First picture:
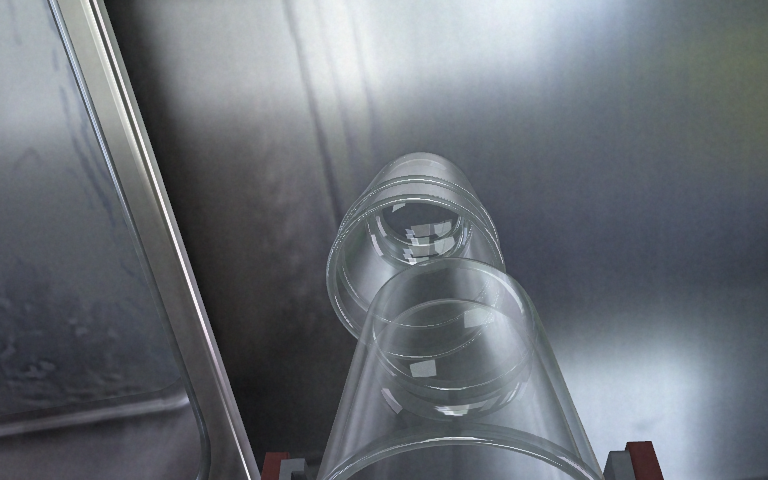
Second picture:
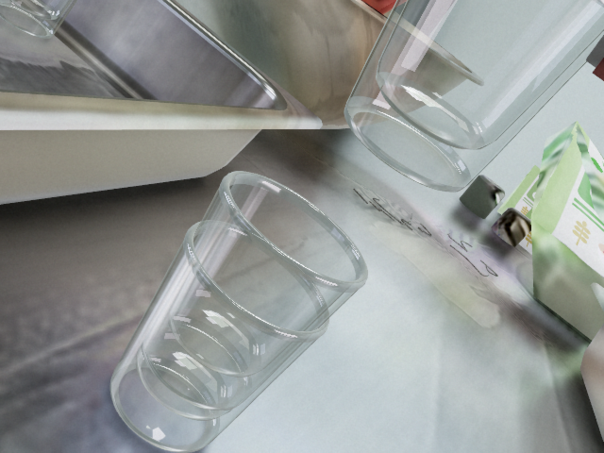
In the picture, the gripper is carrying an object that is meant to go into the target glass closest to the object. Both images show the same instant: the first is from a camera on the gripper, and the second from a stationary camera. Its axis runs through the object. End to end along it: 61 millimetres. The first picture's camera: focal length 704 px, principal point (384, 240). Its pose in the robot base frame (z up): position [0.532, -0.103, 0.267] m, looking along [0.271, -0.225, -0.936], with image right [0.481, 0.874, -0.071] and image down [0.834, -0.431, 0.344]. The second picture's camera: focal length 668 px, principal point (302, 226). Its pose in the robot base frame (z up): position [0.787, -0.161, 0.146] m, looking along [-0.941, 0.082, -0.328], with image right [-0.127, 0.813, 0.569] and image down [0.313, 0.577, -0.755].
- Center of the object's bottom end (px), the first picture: (450, 326)
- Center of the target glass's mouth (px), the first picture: (415, 282)
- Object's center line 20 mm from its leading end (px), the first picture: (452, 384)
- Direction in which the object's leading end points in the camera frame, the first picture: [0.06, -0.51, 0.86]
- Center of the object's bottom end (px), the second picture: (403, 148)
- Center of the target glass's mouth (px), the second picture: (298, 224)
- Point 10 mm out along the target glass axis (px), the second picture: (318, 198)
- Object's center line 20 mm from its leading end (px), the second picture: (444, 88)
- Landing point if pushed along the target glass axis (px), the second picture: (327, 245)
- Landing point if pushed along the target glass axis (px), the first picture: (448, 267)
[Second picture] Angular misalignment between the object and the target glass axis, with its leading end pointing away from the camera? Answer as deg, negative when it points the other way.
10
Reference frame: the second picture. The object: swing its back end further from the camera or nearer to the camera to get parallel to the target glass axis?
Further
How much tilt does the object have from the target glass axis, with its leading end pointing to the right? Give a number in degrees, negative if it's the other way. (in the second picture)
3
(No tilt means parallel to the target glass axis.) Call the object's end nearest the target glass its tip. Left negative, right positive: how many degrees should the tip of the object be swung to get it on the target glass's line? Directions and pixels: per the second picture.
-3°
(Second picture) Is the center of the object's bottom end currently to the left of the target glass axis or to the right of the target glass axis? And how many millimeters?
11 mm right
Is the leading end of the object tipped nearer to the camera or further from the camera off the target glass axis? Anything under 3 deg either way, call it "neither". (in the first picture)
Nearer
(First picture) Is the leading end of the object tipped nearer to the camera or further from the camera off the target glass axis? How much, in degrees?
10 deg nearer
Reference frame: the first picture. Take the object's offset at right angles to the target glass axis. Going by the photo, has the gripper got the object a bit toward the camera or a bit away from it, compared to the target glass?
A bit toward the camera, 5 mm.
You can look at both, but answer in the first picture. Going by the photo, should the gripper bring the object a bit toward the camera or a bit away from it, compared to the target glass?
A bit away from the camera, 5 mm.
